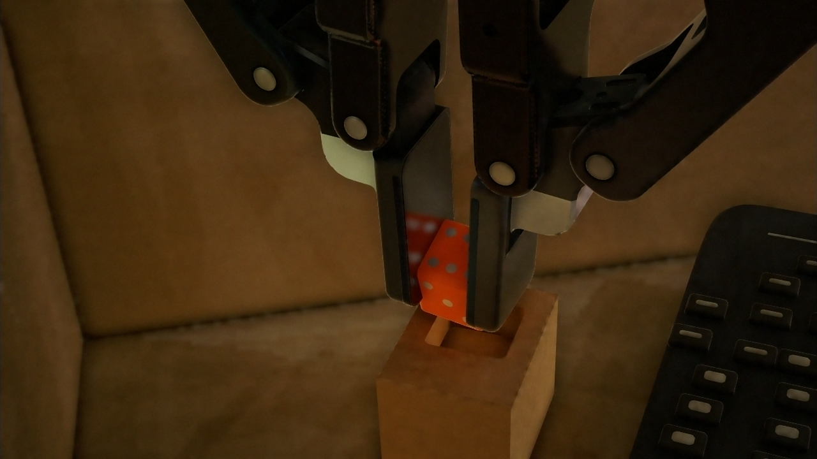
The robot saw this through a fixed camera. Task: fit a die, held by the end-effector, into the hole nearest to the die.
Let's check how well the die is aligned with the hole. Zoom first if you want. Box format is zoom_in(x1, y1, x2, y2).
zoom_in(350, 229, 580, 459)
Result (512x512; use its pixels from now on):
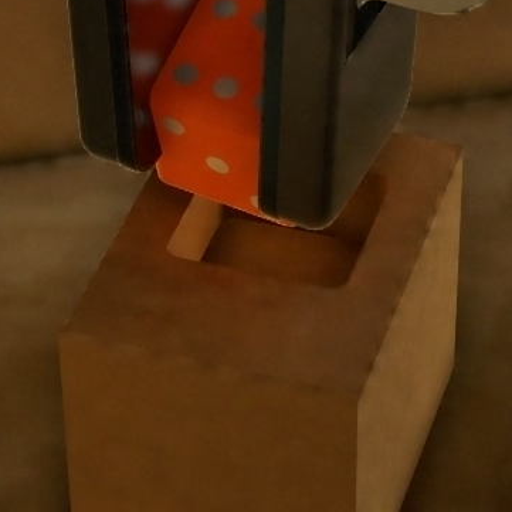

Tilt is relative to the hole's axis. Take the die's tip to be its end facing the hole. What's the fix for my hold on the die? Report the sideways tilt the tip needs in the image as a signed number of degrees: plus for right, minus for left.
-4°

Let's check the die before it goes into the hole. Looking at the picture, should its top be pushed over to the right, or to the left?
Right

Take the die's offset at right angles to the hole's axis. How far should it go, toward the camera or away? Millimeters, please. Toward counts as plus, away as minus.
+4.9 mm

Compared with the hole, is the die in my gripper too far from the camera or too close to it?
It's too far from the camera.

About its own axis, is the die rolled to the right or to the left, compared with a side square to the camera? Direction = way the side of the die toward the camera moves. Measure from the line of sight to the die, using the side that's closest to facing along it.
Left

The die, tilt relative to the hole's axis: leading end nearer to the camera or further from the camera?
Further

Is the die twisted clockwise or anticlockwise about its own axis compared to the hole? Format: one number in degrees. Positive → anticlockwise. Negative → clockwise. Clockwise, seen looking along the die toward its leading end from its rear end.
-8

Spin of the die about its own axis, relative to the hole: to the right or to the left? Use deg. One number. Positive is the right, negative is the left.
-8

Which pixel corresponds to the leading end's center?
[260, 148]

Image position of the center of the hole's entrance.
[280, 214]

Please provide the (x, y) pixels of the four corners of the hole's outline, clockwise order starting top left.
[221, 143], [394, 176], [343, 291], [162, 254]

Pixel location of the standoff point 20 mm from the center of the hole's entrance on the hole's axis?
[278, 44]

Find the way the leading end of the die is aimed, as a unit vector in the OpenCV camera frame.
[0.13, 0.61, 0.78]

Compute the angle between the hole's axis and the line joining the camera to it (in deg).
50°

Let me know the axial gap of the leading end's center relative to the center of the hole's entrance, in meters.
0.0041 m

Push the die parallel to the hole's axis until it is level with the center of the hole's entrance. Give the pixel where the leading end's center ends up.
[260, 182]

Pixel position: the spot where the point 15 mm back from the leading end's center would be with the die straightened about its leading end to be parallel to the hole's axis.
[258, 21]
